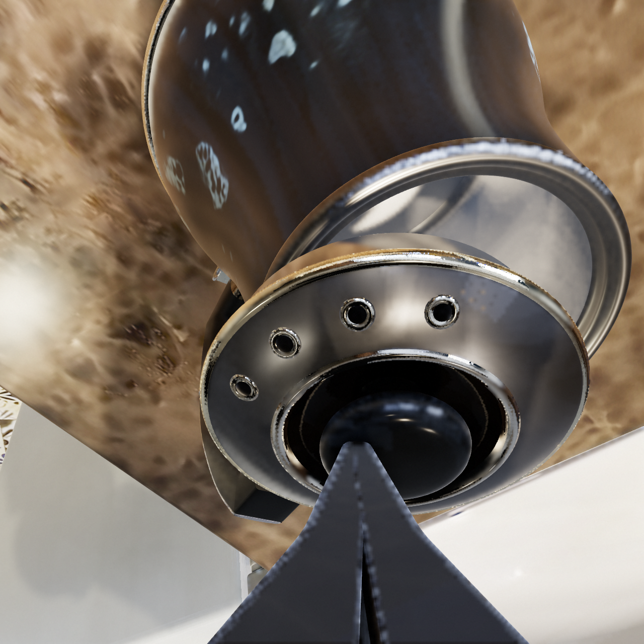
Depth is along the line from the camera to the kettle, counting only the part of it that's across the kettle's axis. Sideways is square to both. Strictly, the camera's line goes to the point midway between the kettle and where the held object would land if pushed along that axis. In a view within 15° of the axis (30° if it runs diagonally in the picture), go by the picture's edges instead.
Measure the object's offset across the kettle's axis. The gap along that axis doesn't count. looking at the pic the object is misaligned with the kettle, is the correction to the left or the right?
to the right
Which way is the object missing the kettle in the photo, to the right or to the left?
It's missing it to the left.
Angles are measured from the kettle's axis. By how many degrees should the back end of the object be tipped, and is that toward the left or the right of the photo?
10°, toward the right.
